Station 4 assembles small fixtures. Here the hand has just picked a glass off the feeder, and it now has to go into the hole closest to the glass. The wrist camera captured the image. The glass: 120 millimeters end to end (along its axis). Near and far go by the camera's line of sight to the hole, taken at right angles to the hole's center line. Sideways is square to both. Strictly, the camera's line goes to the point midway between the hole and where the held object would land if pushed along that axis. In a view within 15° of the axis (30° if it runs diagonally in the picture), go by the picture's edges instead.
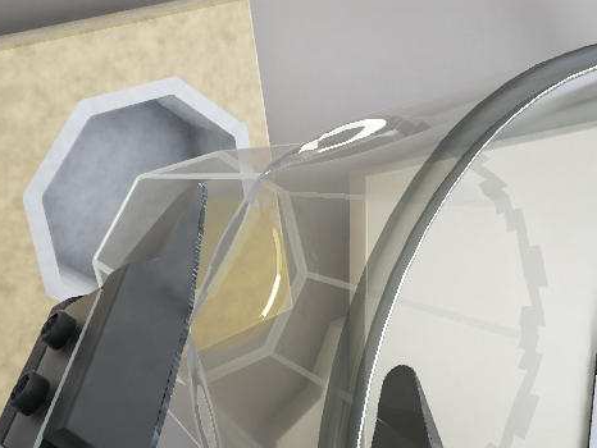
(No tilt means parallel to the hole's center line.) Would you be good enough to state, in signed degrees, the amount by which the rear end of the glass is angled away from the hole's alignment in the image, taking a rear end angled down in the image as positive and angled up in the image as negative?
-6.0°
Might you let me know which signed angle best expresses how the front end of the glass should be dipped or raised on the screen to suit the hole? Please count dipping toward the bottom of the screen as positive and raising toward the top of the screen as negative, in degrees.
-6.0°
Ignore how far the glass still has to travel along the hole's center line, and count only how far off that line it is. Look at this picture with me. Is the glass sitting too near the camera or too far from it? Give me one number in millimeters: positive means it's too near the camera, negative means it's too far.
-10.6 mm
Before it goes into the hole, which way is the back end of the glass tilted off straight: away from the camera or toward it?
The back end is tilted 9.0° toward the camera.
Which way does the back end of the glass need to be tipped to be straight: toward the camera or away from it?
The back end needs to be tipped away from the camera.
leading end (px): (203, 266)
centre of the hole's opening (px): (152, 206)
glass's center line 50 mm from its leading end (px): (306, 305)
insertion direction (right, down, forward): [-0.46, -0.16, 0.87]
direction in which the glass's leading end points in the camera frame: [-0.40, 0.01, 0.92]
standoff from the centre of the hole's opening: 0.0237 m
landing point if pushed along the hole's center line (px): (166, 241)
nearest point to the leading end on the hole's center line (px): (189, 227)
